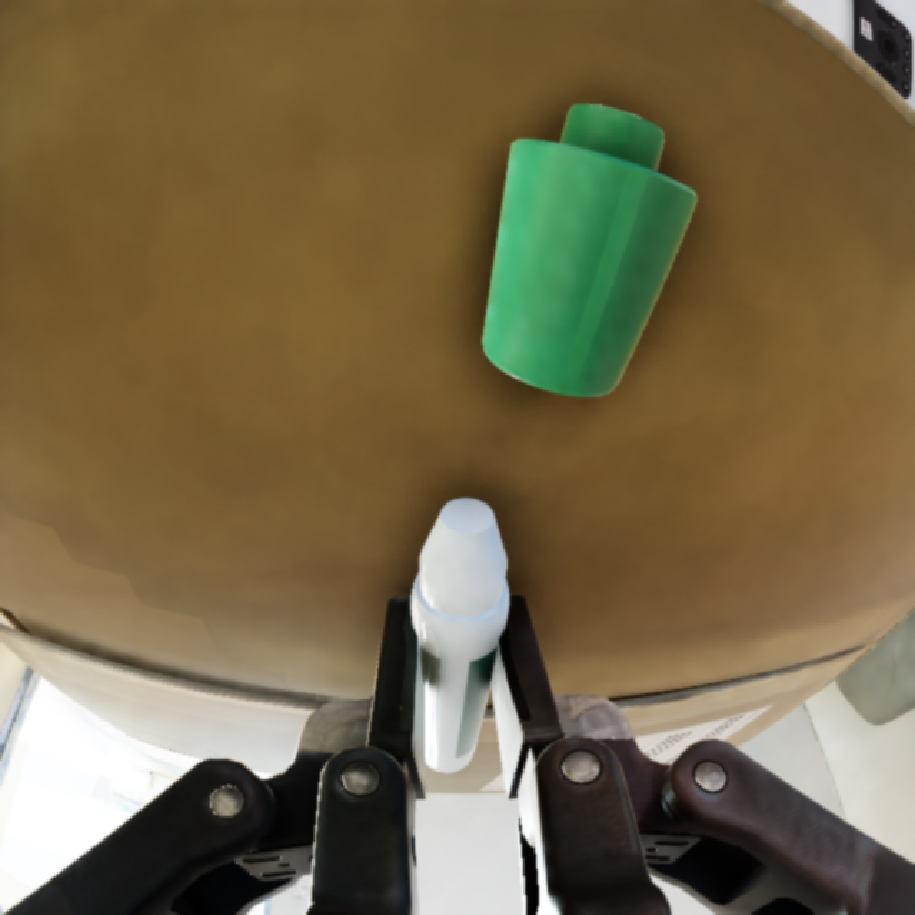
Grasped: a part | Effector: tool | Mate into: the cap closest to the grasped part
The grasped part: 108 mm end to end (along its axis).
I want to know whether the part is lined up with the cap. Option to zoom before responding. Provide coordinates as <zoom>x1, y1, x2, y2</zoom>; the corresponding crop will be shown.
<zoom>370, 280, 890, 800</zoom>
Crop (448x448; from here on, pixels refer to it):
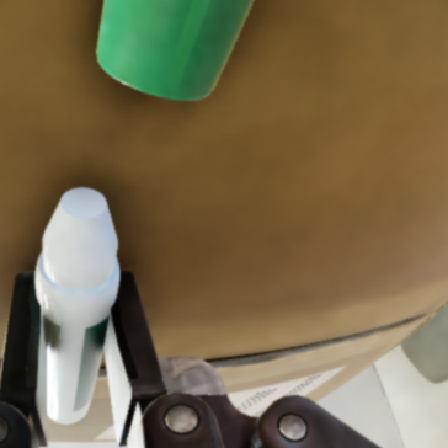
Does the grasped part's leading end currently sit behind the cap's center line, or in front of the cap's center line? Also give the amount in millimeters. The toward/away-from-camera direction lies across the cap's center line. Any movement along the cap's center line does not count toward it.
0.8 mm behind
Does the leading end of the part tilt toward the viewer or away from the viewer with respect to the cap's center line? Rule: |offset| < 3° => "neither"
neither
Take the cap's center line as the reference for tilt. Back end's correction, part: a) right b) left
b
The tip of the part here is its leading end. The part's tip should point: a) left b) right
b
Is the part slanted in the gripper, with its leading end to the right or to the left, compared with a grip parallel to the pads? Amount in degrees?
1° right
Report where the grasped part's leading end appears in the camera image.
[83, 202]
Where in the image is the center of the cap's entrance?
[155, 70]
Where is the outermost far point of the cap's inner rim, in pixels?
[158, 52]
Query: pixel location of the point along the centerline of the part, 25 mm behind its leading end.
[76, 286]
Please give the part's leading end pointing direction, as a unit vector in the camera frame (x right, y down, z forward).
[0.05, -0.82, -0.57]
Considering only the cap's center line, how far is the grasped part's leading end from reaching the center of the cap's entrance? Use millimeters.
27.1 mm
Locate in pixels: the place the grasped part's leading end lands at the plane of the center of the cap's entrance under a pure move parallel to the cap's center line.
[122, 58]
